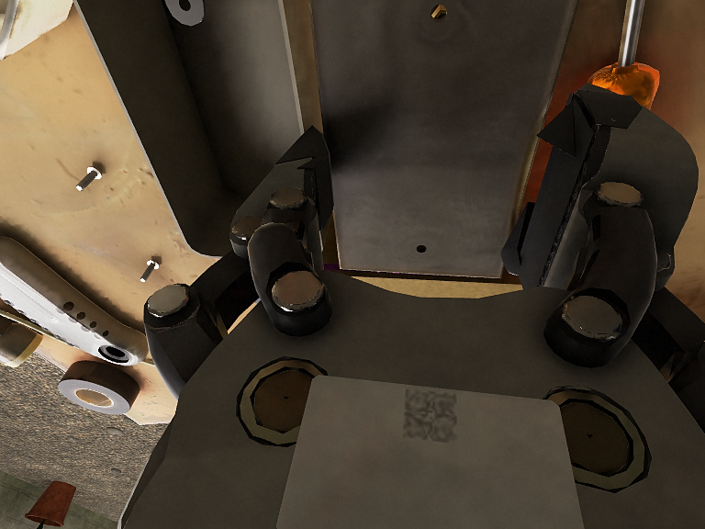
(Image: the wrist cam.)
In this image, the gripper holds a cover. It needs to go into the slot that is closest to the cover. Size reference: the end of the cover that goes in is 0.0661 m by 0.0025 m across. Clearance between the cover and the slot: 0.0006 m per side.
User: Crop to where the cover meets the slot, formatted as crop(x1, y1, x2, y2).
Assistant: crop(220, 0, 660, 440)
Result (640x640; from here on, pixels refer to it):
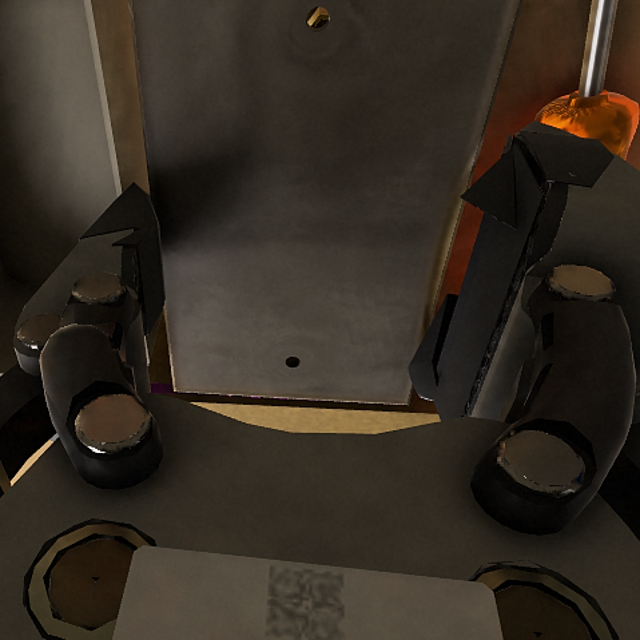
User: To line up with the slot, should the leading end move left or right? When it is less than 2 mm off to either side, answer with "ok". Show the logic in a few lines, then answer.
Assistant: Leading end at x=288, y=396, slot at x=261, y=392
Gap along the axis ≈ 1.1 mm
Pushed straight in, it lands at x=288, y=399
Its miss has a component of 26.6 px right
Scale that way ≈ 3.52 px/mm
Offset = 26.6 / 3.52 = 7.6 mm
Answer: left
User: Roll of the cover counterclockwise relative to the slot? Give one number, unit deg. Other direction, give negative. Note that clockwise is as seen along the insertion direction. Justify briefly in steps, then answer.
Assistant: Across its leading end, its midline runs from x=174, y=389 to x=408, y=404
Matched to the slot, that would run from x=174, y=390 to x=408, y=403
So it's rolled about 0°
Answer: 0
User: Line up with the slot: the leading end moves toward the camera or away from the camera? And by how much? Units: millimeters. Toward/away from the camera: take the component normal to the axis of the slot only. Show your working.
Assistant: Leading end at x=288, y=396, slot at x=261, y=392
Gap along the axis ≈ 1.1 mm
Pushed straight in, it lands at x=288, y=399
Its miss has a component of 5.5 px toward the camera
Scale that way ≈ 2.49 px/mm
Offset = 5.5 / 2.49 = 2.2 mm
Answer: away, 2.2 mm
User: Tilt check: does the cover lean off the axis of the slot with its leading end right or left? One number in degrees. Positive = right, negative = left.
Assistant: -1
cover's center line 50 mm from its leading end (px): x=301, y=244
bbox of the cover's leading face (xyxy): [173, 386, 408, 407]
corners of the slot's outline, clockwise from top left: x=148, y=383, x=381, y=393, x=382, y=403, x=146, y=392
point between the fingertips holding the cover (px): x=300, y=224
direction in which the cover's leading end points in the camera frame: [0.05, 0.70, 0.71]
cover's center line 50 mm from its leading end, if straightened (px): x=298, y=242
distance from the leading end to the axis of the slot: 7.9 mm
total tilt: 1 deg
